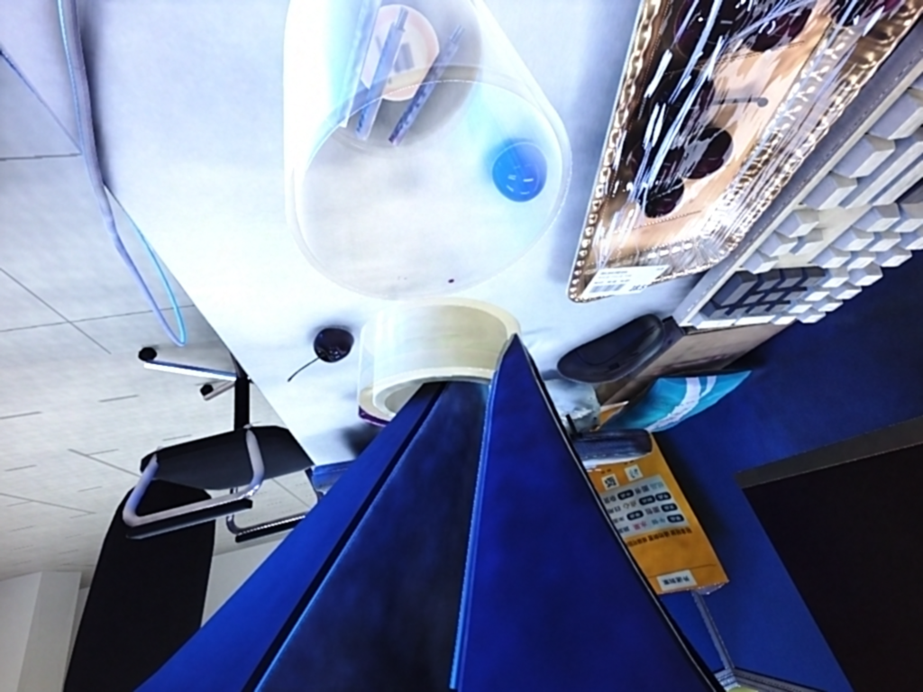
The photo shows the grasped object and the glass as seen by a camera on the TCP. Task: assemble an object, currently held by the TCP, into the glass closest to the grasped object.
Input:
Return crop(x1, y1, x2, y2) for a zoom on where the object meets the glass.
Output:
crop(220, 0, 760, 540)
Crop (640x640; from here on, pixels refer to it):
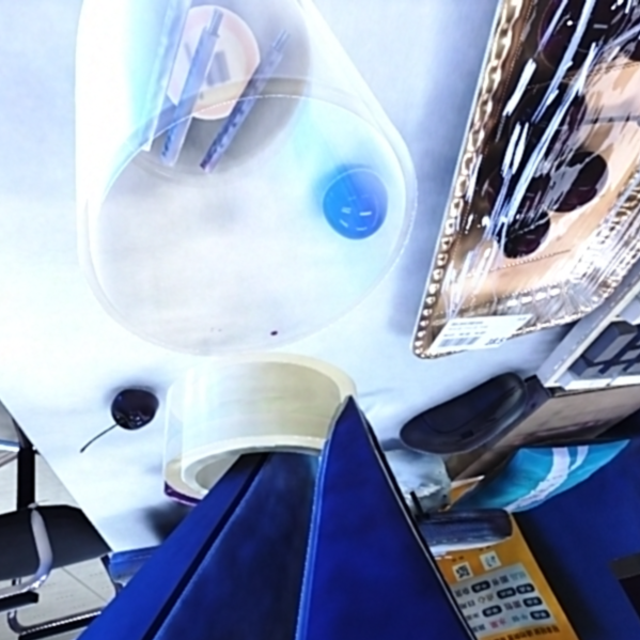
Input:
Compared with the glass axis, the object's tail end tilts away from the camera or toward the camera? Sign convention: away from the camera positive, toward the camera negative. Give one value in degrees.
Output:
+0.7
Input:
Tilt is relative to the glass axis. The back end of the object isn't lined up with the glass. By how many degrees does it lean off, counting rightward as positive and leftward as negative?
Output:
-10.8°
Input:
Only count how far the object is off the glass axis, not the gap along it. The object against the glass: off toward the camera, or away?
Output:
away
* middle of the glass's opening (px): (258, 259)
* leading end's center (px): (263, 402)
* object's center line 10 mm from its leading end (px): (265, 444)
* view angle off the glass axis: 44.9°
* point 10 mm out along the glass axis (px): (267, 290)
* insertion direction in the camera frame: [-0.24, -0.86, 0.46]
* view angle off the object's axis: 62.9°
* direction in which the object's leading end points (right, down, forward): [-0.06, -0.90, 0.44]
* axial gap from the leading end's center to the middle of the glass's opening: 34.3 mm
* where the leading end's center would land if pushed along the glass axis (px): (233, 287)
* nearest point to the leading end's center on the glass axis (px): (294, 377)
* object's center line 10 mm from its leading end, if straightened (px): (273, 442)
